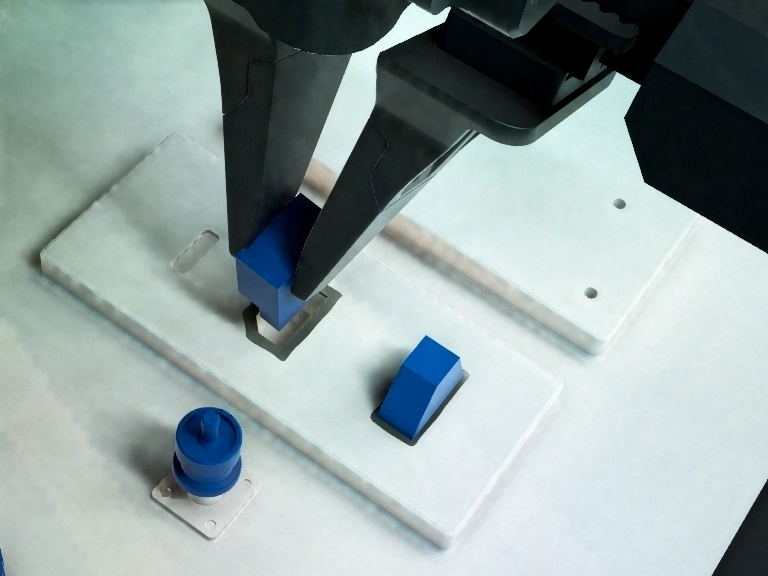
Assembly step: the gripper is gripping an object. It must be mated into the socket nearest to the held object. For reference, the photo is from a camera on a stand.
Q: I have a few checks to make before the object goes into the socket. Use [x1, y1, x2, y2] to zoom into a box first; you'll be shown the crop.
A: [170, 150, 390, 370]
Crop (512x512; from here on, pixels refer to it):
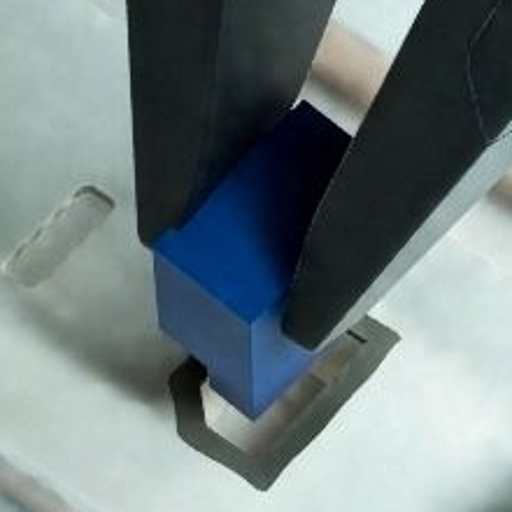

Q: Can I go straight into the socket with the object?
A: Not yet. Swing the object's upper end 3.5° right and 7.1° to the far side, pivoting on its bottom. Then guide it straight in.

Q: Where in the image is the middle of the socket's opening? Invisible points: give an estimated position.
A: x=273, y=374

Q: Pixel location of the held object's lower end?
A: x=279, y=342

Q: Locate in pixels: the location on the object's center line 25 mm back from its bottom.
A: x=280, y=218

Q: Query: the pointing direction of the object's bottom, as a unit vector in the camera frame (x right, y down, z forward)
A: [-0.06, 0.46, 0.89]

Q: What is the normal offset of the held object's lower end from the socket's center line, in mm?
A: 0 mm
